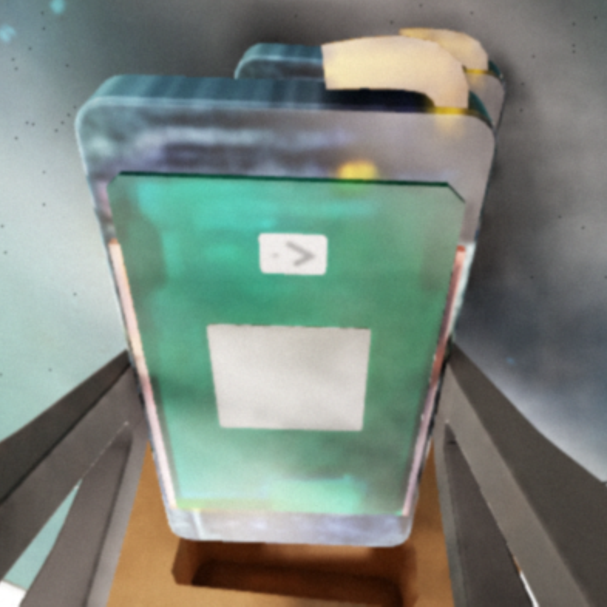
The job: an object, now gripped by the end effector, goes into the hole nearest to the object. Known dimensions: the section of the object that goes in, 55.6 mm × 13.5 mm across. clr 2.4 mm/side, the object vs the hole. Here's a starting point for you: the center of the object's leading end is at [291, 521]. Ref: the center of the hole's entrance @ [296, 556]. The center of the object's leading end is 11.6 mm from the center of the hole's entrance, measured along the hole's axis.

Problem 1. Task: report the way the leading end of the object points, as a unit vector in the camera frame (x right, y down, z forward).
[-0.03, 0.83, 0.56]
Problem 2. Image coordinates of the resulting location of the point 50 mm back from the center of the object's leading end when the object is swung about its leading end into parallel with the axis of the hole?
[293, 388]
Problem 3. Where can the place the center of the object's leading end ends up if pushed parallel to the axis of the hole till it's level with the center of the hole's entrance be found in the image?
[290, 544]
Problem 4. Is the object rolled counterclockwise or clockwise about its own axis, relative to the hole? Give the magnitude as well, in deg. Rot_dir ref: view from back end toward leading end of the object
counterclockwise, 3 deg
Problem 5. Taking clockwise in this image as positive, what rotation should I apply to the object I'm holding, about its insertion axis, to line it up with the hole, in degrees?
+3°
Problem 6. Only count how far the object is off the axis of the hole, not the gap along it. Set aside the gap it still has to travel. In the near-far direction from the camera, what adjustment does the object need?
Move it nearer the camera.
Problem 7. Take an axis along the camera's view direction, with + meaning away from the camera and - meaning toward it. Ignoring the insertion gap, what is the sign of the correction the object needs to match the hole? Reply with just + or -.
-
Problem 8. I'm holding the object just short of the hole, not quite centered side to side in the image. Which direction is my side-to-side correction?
Rightward.
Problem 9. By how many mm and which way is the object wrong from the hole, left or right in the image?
1.7 mm left
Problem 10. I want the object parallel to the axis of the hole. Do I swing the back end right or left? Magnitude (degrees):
right, 1 deg
